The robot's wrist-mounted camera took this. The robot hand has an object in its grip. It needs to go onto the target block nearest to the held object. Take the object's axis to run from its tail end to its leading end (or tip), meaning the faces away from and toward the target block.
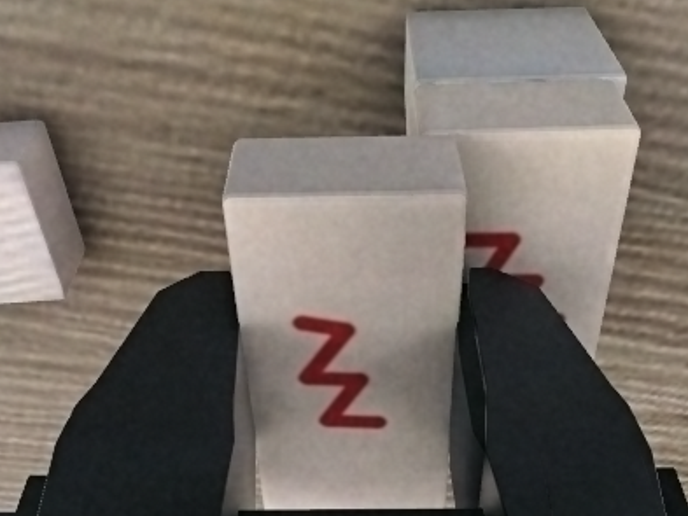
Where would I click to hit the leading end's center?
(349, 313)
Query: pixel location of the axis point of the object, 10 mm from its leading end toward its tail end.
(349, 357)
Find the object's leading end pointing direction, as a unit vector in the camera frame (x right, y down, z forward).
[0.02, -0.62, 0.78]
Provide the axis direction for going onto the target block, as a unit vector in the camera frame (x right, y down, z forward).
[0.02, -0.63, 0.78]
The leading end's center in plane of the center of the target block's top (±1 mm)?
Yes
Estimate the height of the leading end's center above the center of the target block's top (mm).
0.7
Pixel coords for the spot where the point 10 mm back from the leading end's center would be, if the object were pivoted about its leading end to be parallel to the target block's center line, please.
(349, 357)
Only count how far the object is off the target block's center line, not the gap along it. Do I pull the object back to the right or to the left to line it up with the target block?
right
